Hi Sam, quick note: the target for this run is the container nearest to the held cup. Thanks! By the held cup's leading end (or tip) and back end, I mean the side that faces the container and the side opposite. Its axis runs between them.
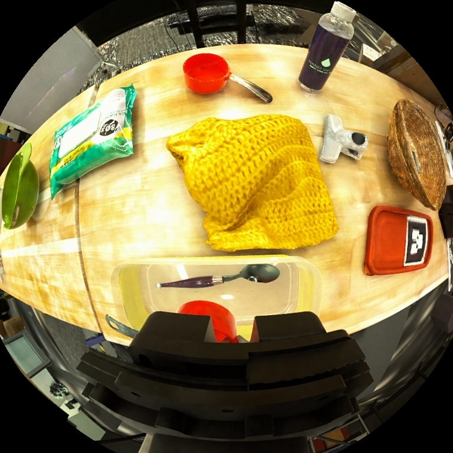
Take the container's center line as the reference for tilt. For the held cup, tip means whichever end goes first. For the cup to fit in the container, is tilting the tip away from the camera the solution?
Yes
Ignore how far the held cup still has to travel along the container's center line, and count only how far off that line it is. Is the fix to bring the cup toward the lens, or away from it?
Toward the lens, 2.5 mm.
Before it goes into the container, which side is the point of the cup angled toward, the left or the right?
It's angled toward the left.
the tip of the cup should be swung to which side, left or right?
right
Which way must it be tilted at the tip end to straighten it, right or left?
right
